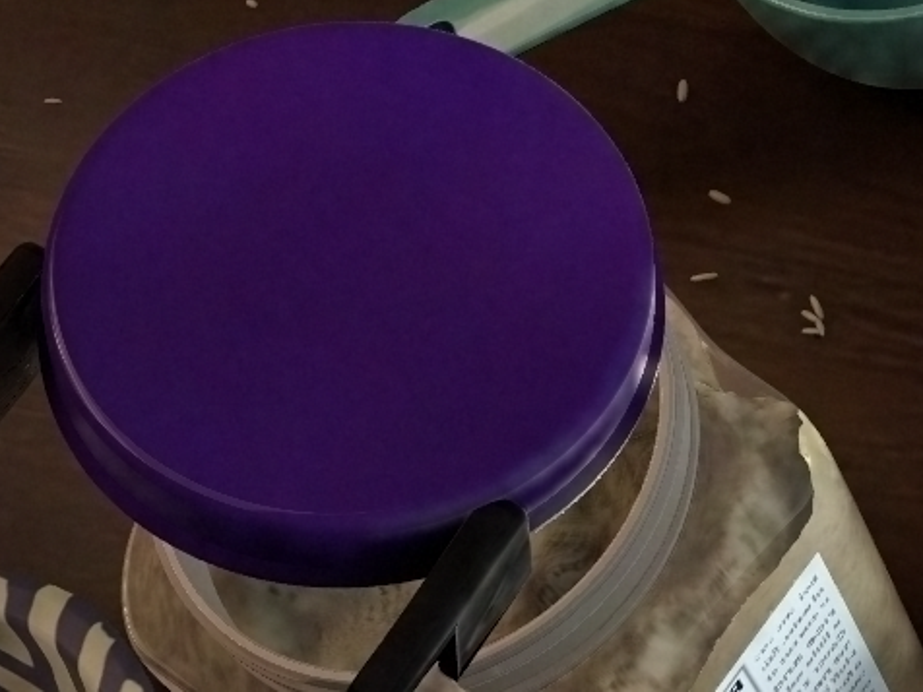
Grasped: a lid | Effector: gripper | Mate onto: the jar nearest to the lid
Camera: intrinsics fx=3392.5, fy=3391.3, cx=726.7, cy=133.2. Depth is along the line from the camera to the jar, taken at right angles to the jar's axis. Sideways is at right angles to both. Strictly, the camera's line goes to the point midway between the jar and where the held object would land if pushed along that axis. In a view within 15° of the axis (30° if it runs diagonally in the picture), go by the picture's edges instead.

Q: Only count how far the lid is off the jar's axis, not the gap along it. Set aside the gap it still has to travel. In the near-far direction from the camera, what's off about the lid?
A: It's too far from the camera.

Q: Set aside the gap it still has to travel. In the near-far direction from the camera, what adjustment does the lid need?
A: Move it nearer the camera.

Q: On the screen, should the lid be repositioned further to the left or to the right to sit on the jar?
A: It should be repositioned further to the left.

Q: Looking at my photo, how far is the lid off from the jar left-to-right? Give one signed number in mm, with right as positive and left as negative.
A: +3.4 mm

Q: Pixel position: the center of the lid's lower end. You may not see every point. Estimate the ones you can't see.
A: [353, 311]

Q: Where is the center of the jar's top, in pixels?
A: [406, 424]

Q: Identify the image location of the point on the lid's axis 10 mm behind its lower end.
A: [350, 275]

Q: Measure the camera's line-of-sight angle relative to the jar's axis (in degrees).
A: 31

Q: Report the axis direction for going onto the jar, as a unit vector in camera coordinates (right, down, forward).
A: [0.22, 0.49, 0.84]

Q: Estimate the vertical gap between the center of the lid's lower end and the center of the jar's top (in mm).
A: 32.1

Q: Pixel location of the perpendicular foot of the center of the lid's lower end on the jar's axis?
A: [343, 335]

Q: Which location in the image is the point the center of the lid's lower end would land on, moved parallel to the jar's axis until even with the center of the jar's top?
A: [416, 400]
